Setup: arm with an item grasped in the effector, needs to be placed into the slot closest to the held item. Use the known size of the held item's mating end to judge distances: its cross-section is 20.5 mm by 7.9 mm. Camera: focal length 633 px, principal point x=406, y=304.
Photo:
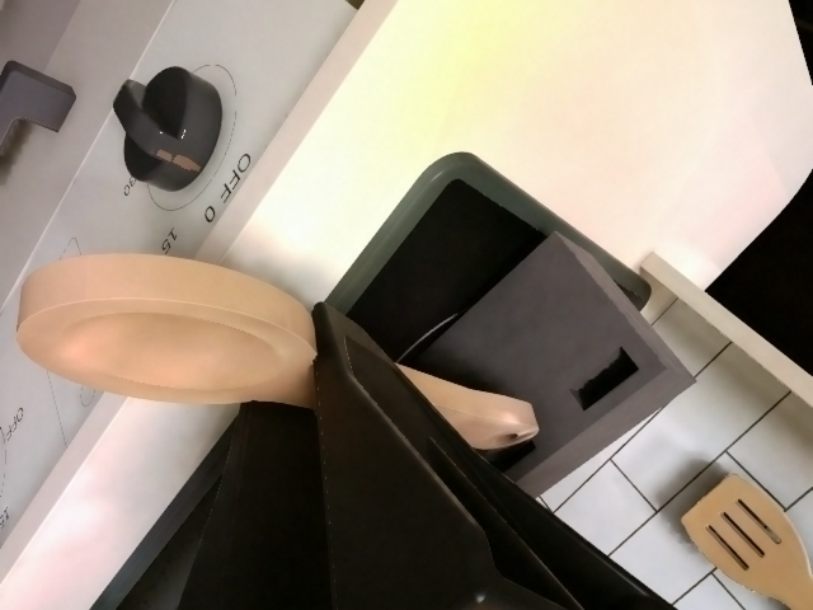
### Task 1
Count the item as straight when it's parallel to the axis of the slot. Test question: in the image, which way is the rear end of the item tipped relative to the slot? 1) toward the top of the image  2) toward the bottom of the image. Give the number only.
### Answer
1

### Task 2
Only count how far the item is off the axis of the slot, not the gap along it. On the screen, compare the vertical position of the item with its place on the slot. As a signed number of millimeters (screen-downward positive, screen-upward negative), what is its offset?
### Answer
-8.1 mm

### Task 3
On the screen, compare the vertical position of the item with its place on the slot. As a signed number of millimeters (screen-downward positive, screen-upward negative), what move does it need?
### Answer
+8.1 mm

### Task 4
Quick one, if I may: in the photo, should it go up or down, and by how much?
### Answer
Down, 8.1 mm

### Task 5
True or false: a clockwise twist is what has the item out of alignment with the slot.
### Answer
True

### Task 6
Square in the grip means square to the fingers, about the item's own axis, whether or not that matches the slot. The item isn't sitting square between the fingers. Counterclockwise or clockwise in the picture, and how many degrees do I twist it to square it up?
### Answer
Counterclockwise, 15°

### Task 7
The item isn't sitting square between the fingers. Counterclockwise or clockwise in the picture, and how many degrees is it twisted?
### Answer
Clockwise, 15°

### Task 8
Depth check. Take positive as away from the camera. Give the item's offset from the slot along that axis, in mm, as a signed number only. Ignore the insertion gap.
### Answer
-9.0

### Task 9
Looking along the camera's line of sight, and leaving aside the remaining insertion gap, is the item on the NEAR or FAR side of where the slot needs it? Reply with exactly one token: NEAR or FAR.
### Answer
NEAR
